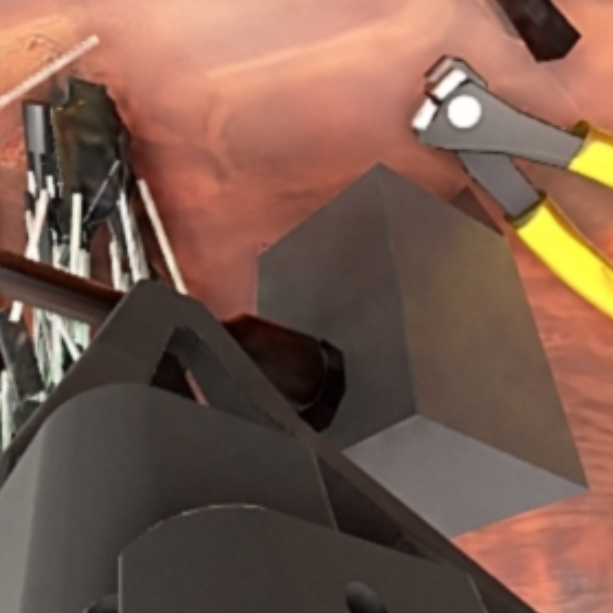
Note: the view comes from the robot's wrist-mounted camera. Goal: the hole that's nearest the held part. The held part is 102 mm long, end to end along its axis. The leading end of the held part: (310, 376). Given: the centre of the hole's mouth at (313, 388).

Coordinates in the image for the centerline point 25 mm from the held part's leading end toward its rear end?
(209, 342)

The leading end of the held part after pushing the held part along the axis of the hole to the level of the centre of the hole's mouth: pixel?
(315, 379)

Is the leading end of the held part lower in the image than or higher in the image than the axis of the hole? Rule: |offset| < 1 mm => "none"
Higher

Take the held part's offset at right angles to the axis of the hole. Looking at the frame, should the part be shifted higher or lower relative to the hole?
Lower

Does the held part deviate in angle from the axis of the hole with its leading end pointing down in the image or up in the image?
Up

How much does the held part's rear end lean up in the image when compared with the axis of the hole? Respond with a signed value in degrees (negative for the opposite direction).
-4

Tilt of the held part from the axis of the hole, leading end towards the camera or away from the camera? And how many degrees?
2° towards

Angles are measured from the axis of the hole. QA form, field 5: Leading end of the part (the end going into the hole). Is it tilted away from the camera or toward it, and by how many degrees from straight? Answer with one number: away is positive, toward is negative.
-2°
